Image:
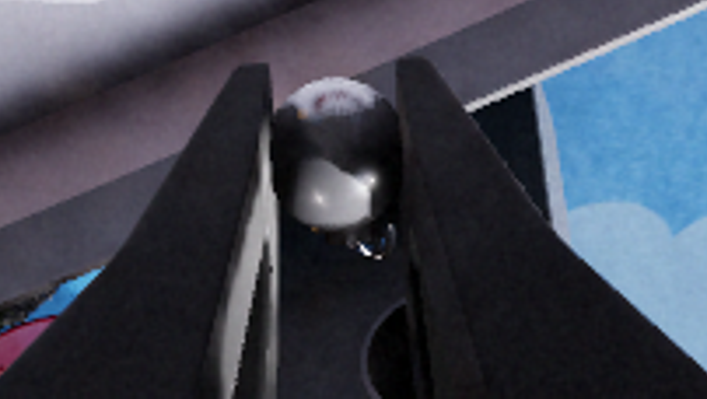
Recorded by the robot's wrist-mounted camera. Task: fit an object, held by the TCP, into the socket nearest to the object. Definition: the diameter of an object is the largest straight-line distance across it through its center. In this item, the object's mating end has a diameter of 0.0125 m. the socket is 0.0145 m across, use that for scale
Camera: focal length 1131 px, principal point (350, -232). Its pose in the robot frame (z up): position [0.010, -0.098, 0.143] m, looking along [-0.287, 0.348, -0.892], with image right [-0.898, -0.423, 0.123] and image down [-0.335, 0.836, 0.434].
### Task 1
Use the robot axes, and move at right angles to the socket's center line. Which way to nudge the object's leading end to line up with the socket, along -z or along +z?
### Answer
-z
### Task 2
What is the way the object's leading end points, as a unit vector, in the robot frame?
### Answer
[-0.65, 0.75, -0.07]
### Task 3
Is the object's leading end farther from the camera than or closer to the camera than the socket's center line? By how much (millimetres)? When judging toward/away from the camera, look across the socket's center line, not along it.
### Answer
closer, 10 mm
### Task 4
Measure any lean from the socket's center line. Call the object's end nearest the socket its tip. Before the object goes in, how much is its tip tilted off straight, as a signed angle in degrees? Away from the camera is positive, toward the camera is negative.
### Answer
+4°
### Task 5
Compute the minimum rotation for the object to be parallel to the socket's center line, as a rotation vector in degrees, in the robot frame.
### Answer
[3, 3, 1]
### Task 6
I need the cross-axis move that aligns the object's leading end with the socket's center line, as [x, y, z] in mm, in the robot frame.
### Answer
[1.0, 0.9, -9.6]
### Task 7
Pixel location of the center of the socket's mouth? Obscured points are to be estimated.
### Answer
(424, 351)
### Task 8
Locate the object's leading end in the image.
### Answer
(379, 257)
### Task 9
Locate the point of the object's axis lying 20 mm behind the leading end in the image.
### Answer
(324, 126)
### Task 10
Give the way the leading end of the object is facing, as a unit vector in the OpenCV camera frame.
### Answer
[0.26, 0.82, 0.51]
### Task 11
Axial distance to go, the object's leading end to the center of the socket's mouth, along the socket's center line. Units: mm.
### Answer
29 mm
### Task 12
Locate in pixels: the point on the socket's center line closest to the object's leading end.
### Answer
(354, 188)
